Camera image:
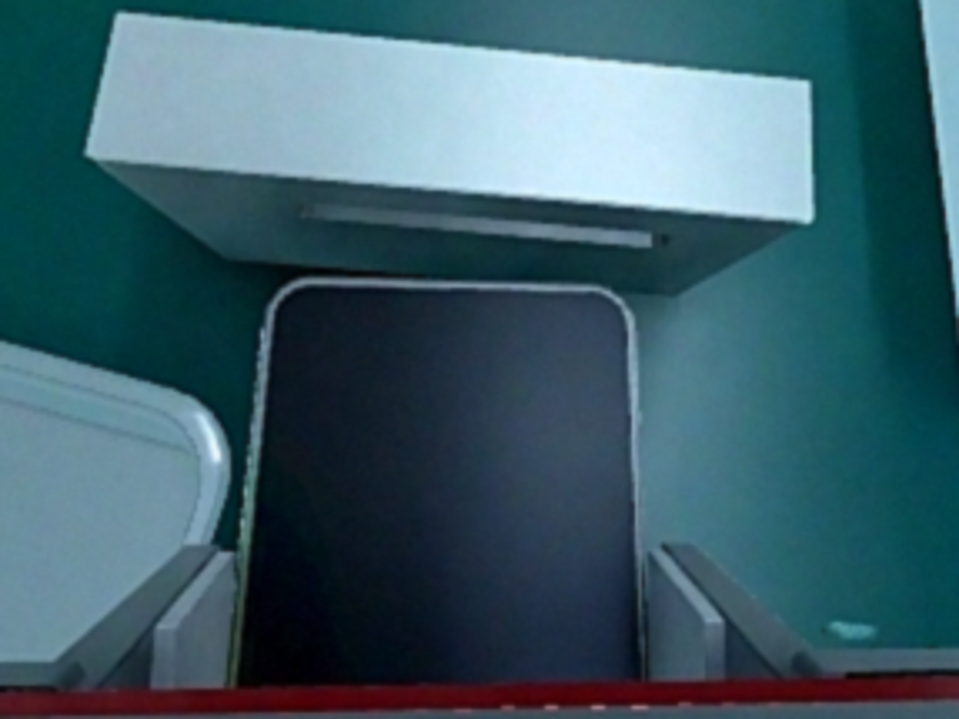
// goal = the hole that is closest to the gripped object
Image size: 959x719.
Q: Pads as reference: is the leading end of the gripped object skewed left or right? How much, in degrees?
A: 0°

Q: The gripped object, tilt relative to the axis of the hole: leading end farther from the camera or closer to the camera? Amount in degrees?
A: farther, 4°

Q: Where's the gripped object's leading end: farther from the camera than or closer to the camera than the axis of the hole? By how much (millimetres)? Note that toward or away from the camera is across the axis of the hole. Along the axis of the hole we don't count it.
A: Can't tell exactly from this view: somewhere between 1.0 mm closer and 13.0 mm farther. I'd look again from closer, or from another side.

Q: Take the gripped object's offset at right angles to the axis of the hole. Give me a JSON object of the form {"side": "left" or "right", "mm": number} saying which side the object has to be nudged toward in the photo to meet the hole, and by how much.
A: {"side": "right", "mm": 5.6}
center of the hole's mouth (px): (484, 226)
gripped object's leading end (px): (453, 282)
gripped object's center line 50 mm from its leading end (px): (446, 532)
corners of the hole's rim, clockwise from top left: (288, 201), (678, 235), (662, 248), (299, 216)
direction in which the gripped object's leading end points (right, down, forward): [0.00, -0.94, 0.34]
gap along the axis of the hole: 11.8 mm
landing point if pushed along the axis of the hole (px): (458, 229)
